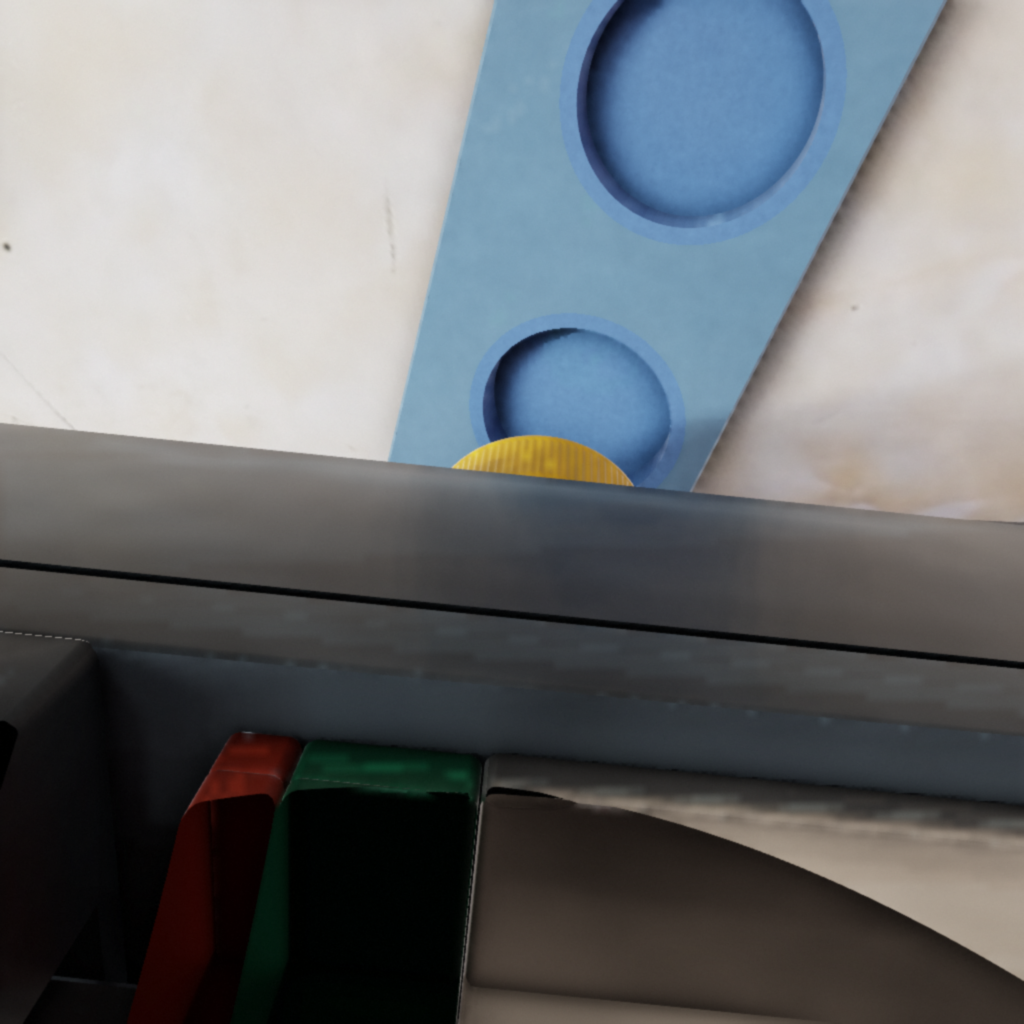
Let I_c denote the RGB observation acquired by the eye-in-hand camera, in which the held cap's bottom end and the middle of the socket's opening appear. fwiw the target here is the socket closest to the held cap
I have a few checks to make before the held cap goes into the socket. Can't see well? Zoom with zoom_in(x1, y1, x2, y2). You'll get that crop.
zoom_in(340, 270, 830, 760)
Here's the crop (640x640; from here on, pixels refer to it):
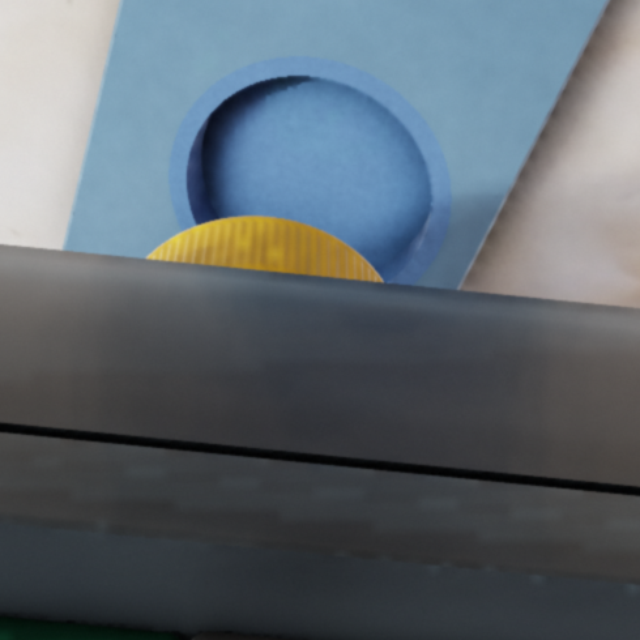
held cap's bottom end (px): x=256, y=343
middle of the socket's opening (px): x=305, y=195
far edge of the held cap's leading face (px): x=211, y=447
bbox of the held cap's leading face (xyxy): [115, 214, 401, 455]
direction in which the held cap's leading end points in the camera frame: [0.08, -0.52, 0.85]
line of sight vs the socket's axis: 28.6°
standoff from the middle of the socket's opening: 30.6 mm
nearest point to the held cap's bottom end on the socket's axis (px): x=245, y=325
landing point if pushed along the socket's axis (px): x=314, y=211
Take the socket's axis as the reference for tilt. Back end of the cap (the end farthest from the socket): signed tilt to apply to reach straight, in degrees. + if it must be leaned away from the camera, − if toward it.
4.9°
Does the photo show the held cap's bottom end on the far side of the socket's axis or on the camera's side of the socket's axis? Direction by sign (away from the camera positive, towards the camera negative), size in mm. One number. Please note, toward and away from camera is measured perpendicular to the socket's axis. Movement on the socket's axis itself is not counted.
1.6
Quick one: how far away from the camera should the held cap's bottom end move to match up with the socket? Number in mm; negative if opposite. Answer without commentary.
-1.6
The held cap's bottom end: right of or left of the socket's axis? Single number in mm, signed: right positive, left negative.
1.8
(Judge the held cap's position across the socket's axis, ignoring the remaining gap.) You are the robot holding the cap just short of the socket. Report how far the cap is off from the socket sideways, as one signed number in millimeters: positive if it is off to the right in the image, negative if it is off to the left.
+1.8 mm
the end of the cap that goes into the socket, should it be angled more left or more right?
right
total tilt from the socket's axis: 10.9°
